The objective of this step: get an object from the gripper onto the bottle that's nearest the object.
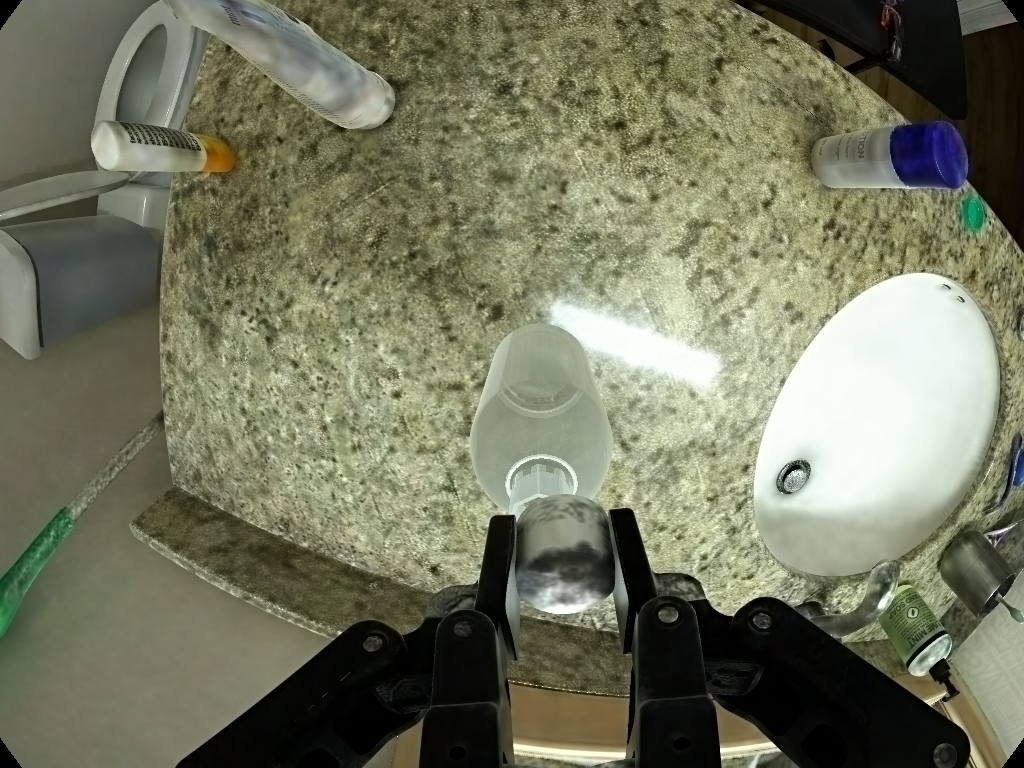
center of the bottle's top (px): (541, 521)
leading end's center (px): (563, 531)
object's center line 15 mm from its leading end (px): (564, 566)
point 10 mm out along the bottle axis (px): (541, 540)
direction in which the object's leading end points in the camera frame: [0.06, -0.37, 0.93]
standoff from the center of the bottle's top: 15.0 mm
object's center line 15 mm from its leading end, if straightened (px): (564, 566)
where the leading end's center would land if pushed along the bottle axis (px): (561, 502)
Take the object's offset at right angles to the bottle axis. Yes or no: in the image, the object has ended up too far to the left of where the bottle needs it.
No
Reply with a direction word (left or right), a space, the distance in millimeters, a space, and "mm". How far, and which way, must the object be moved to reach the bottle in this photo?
left 6.8 mm
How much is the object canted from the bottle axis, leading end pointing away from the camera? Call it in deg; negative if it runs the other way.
-1
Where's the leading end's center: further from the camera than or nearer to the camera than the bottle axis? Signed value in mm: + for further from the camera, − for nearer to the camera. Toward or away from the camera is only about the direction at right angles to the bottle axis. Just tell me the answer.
-7.6
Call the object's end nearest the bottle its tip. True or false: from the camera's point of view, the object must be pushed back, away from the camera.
True
